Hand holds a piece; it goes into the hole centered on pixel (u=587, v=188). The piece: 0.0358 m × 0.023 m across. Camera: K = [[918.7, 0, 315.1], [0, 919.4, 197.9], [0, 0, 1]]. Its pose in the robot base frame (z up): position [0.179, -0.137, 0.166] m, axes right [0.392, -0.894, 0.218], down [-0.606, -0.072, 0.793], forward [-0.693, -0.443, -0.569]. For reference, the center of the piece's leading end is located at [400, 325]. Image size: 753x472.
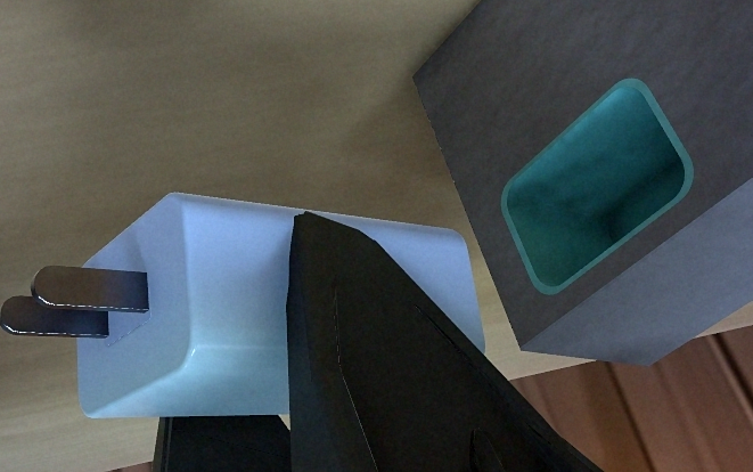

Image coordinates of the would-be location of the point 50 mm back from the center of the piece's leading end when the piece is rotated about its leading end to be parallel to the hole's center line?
[111, 287]
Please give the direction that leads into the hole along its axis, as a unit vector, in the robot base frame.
[-0.17, -0.98, 0.00]
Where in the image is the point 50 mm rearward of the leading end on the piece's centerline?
[108, 310]
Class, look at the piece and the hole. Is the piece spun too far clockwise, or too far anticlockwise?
clockwise
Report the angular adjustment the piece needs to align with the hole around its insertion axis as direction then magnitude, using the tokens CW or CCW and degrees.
CCW 15
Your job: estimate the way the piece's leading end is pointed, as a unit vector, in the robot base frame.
[-0.14, -0.99, -0.05]
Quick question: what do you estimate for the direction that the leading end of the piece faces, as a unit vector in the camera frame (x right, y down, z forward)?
[0.82, 0.12, 0.56]
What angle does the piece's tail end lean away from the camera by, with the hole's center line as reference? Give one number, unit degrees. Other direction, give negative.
-1
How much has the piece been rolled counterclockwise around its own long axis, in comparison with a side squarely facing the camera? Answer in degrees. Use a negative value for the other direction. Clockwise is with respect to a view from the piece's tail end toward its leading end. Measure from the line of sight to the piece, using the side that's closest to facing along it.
+17
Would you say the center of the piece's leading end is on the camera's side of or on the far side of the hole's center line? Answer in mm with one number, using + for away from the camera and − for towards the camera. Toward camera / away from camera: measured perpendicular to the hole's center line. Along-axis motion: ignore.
-18
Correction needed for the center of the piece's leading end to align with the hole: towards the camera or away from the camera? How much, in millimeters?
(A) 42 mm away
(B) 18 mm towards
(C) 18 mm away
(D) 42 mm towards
C
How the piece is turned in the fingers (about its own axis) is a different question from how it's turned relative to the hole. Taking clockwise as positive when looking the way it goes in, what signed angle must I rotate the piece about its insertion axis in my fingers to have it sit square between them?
-15°
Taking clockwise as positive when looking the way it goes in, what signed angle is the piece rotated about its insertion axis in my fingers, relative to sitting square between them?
15°
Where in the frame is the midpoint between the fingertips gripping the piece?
[309, 312]
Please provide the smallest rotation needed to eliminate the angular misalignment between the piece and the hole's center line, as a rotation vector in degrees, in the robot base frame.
[-3, 1, -2]
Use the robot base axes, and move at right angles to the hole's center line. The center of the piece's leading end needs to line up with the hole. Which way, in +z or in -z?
-z
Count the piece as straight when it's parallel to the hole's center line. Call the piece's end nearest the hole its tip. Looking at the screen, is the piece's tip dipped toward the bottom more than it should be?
No
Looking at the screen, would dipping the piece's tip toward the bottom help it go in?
Yes
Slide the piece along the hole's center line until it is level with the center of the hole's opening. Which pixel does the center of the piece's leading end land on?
[628, 355]
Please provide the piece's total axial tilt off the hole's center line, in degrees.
3°
